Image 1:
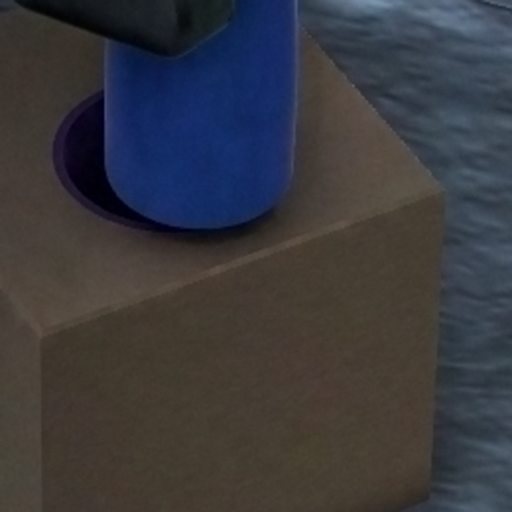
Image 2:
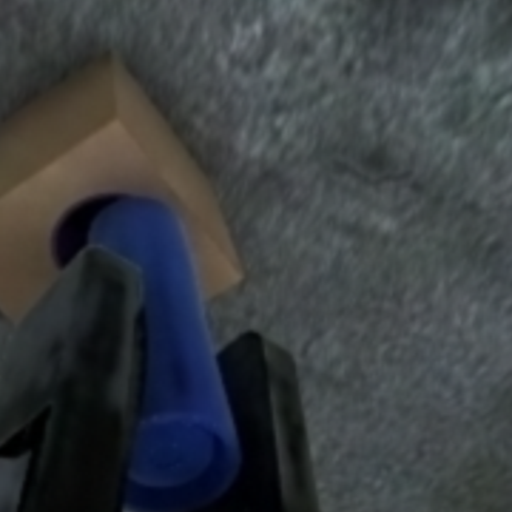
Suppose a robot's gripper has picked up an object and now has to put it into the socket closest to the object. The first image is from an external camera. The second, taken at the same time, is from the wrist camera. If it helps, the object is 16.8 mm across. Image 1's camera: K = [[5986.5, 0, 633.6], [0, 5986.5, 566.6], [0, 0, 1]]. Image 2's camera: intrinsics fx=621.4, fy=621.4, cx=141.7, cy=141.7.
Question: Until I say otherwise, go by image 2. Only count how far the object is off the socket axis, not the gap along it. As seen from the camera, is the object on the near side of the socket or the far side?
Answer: near
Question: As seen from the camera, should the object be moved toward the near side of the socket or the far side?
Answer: far
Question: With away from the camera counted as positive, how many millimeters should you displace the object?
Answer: 2.6 mm
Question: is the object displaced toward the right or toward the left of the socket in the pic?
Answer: toward the right
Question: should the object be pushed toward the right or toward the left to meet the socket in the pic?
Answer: toward the left
